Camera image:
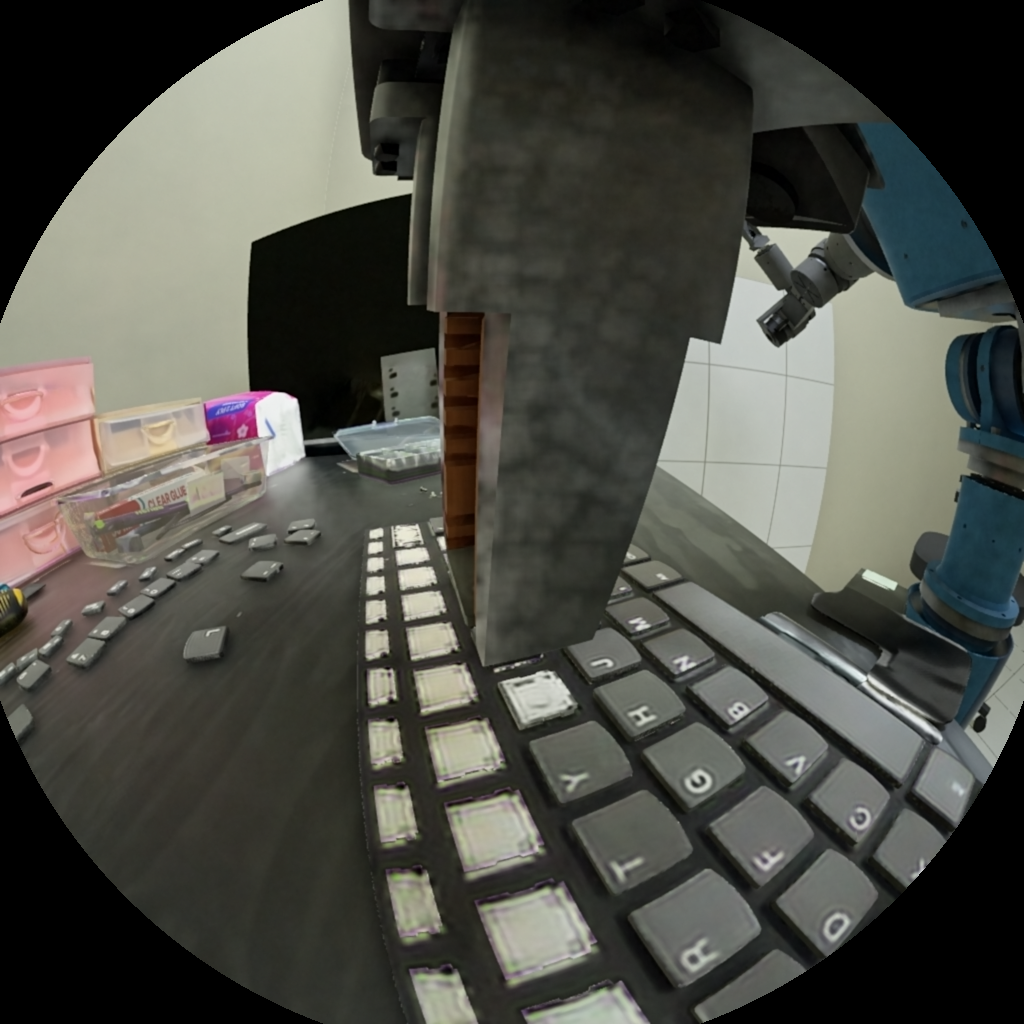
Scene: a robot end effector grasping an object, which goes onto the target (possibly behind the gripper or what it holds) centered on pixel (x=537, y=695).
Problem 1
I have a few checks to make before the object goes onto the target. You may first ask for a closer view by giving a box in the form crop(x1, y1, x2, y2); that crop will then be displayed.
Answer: crop(320, 460, 690, 830)
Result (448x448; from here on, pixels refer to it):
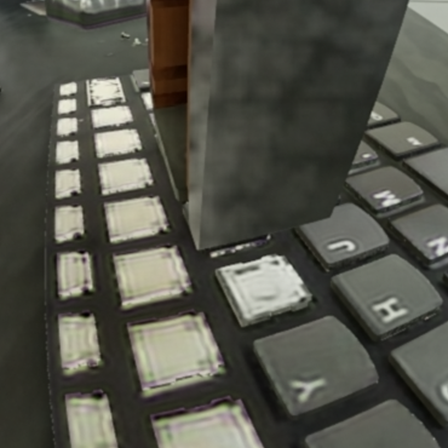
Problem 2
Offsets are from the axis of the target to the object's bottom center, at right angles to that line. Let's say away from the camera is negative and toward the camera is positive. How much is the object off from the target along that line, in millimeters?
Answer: +7.6 mm
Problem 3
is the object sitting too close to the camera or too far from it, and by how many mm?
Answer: too close to the camera, 7.6 mm
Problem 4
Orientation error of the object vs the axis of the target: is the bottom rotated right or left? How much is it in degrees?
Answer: Left, 4.5 degrees
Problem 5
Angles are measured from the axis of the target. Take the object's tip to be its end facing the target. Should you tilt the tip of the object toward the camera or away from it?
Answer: toward
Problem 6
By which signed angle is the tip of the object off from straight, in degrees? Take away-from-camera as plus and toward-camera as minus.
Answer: +14.1°
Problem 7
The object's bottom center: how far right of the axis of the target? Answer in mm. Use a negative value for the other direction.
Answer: -5.5
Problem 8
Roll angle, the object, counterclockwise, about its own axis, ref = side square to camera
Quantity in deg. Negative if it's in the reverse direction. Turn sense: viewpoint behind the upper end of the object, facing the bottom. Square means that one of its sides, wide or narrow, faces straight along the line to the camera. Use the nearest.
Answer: +19.0
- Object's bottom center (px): (223, 145)
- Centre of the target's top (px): (263, 285)
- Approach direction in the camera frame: [0.03, 0.95, 0.31]
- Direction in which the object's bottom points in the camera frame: [-0.05, 0.84, 0.54]
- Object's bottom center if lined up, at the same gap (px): (265, 118)
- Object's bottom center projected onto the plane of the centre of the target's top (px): (231, 317)
